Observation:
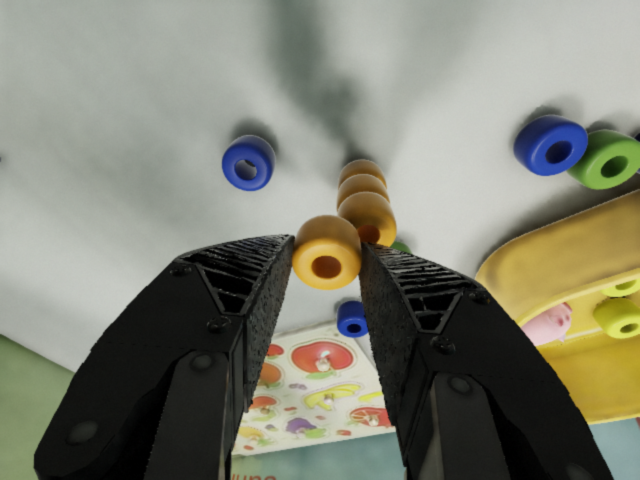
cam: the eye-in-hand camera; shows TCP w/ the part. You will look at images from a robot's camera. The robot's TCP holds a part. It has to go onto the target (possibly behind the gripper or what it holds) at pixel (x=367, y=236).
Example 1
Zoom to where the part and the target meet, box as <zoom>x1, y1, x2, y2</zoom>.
<zoom>180, 120, 440, 380</zoom>
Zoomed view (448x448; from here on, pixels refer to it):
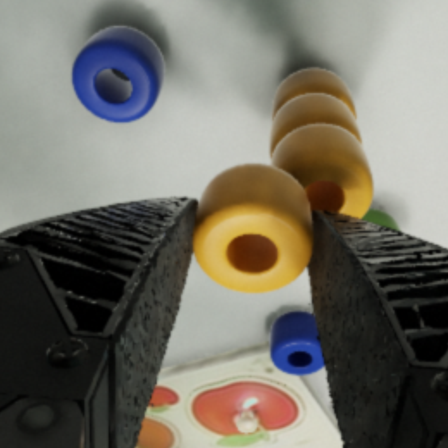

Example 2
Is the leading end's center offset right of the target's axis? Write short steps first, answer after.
Leading end at [254, 204], target at [322, 200]
Gap along the axis ≈ 5.7 mm
Pushed straight on, it lands at [254, 192]
Its miss has a component of 67.1 px left
Scale that way ≈ 3.81 px/mm
Offset = 67.1 / 3.81 = 17.6 mm
Answer: No

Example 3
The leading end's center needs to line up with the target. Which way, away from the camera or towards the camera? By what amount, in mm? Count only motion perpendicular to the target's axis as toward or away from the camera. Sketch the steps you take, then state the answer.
Leading end at [254, 204], target at [322, 200]
Gap along the axis ≈ 5.7 mm
Pushed straight on, it lands at [254, 192]
Its miss has a component of 11.8 px towards the camera
Scale that way ≈ 3.09 px/mm
Offset = 11.8 / 3.09 = 3.8 mm
Answer: 3.8 mm away

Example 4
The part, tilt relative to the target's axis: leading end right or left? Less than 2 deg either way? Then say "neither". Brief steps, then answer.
Leading end at [254, 204]
10 mm back along its center line: [253, 229]
If it were straight, that would be at [253, 229]
The difference has a component of 0.2 px left
At about 4.18 px/mm, that's 0.2 / 4.18 = 0.0 mm
Its back end leans asin(0.0 / 10) = 0° that way
Answer: neither

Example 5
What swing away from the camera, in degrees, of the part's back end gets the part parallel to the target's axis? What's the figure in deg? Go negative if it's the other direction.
1

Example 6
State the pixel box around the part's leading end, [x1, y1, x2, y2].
[202, 160, 306, 244]

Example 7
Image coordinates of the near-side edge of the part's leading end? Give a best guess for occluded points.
[249, 159]

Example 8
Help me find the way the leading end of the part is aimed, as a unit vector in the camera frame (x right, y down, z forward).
[0.05, -0.59, 0.81]

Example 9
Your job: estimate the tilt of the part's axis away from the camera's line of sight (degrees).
36
